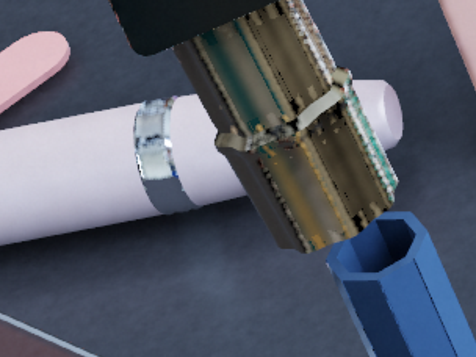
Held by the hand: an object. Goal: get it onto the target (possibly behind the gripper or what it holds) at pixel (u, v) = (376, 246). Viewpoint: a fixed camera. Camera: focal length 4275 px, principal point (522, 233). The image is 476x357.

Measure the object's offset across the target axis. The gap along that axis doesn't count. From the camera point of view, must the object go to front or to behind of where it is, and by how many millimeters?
To behind, 4 mm
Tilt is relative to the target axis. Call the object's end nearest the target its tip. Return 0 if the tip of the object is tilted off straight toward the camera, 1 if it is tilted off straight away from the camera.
0
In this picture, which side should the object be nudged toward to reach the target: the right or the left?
It should be nudged toward the right.
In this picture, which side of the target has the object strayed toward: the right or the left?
It has strayed toward the left.
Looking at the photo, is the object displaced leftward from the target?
Yes
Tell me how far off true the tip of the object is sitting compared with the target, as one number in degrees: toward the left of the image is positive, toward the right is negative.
-3°
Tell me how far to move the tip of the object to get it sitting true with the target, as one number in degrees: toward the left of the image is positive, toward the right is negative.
3°
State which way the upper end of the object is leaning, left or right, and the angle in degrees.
Left, 3 degrees
